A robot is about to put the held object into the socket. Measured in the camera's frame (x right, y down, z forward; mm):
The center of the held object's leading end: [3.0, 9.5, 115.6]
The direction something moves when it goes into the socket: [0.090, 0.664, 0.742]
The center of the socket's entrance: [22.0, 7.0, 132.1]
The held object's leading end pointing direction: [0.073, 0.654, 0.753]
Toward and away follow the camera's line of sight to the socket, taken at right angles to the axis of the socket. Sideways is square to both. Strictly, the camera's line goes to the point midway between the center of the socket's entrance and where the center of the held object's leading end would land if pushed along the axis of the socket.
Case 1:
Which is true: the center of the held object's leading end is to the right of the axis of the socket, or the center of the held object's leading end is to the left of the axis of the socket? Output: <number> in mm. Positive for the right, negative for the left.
-17.3

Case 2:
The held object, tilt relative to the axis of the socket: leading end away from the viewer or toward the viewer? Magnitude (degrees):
1° away

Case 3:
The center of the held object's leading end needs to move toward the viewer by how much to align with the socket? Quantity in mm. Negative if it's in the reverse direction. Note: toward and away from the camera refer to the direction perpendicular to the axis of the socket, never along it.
-13.7

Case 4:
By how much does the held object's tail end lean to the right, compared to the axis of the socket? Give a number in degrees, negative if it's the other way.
1
